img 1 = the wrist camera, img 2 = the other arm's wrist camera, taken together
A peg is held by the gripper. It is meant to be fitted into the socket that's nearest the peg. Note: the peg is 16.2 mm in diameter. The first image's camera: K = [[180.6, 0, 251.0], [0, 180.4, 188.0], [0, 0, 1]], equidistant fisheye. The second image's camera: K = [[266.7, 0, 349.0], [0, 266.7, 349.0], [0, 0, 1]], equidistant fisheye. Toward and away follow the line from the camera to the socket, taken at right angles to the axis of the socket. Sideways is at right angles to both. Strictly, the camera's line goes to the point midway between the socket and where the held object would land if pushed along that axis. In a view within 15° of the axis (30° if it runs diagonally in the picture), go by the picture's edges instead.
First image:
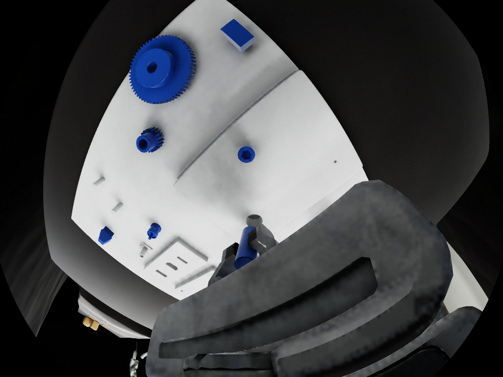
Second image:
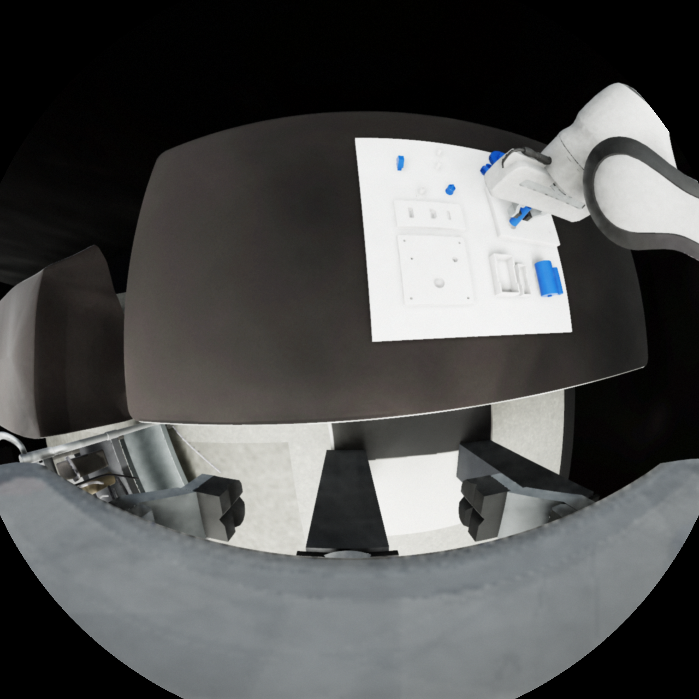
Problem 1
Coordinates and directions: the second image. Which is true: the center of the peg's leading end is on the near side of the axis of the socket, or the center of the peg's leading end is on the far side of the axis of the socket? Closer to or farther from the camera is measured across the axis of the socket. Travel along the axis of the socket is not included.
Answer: near side
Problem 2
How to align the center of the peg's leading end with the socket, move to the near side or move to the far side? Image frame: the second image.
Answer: far side
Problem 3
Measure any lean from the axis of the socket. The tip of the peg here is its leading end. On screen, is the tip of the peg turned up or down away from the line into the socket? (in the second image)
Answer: down
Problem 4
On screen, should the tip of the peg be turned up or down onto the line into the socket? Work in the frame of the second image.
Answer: up
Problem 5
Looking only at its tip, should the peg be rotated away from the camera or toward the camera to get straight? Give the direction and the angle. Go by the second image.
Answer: Away from the camera, 11°
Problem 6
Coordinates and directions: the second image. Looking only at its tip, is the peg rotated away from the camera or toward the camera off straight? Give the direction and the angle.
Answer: Toward the camera, 11°
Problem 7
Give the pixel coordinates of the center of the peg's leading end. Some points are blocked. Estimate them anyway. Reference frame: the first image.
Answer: (250, 233)
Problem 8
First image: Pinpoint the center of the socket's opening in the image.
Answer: (254, 221)
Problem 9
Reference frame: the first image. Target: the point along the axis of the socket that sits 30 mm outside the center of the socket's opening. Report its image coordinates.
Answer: (254, 242)
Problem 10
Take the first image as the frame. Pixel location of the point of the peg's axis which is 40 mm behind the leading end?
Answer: (246, 258)
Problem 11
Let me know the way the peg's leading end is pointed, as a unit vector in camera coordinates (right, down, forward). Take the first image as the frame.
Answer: [0.08, -0.27, 0.96]
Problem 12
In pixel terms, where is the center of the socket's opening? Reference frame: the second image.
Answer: (512, 224)
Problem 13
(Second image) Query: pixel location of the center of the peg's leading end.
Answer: (512, 222)
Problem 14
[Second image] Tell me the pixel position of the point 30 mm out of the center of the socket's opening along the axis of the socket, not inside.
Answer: (521, 217)
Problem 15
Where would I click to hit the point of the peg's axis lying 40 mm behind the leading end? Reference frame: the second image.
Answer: (525, 208)
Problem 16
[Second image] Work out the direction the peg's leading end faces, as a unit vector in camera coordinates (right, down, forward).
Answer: [-0.08, 0.27, 0.96]
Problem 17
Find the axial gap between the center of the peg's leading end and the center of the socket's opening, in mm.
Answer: 10.8 mm
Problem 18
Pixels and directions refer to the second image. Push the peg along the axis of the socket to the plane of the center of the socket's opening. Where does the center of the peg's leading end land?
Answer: (509, 225)
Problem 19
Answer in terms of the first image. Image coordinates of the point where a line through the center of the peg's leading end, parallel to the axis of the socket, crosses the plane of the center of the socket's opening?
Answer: (250, 226)
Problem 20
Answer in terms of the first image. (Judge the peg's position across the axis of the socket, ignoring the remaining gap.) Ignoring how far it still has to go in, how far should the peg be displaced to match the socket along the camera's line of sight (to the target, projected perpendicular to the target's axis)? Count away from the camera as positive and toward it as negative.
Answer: -6.4 mm
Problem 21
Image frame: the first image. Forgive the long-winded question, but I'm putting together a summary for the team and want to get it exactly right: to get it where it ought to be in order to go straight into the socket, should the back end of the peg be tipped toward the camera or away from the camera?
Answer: Away
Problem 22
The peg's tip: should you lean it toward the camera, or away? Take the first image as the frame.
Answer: toward
